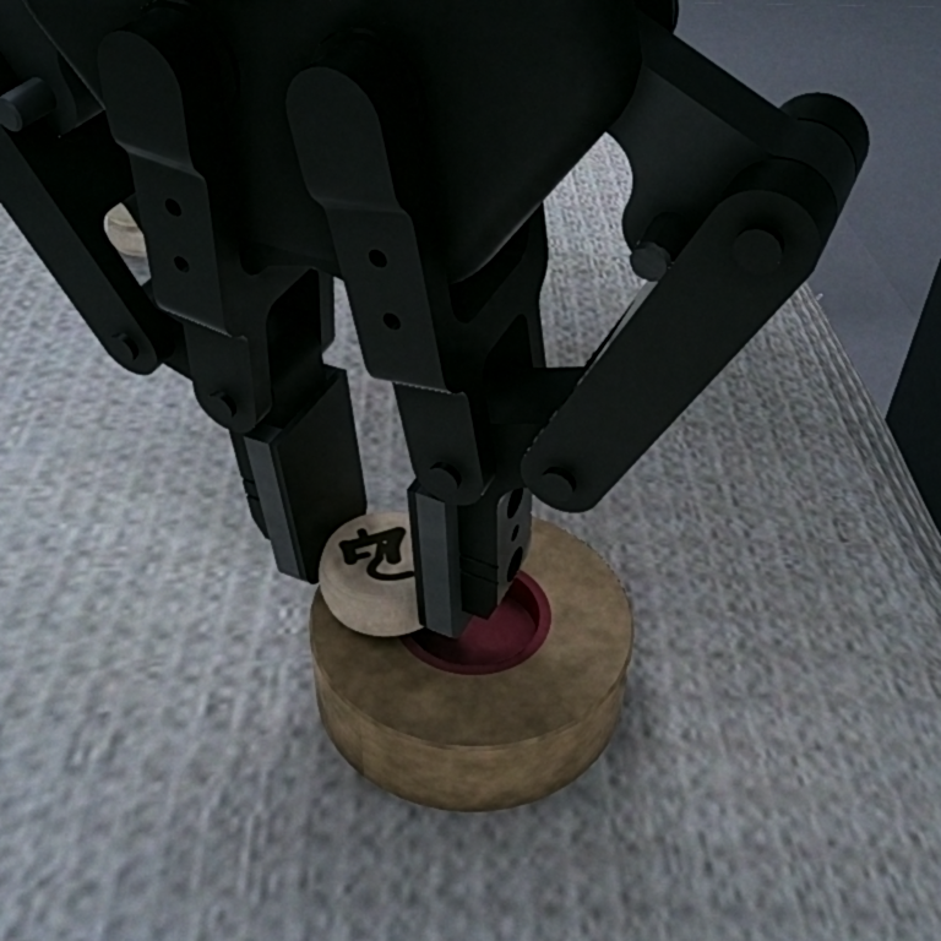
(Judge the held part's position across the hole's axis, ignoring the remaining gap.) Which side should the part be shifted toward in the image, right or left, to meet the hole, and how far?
Right, 16.0 mm
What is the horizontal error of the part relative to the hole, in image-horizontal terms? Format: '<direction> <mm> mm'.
left 16.0 mm
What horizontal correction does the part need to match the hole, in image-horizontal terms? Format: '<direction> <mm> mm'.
right 16.0 mm
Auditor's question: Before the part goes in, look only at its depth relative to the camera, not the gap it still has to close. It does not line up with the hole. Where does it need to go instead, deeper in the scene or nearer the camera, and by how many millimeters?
Nearer the camera, 1.0 mm
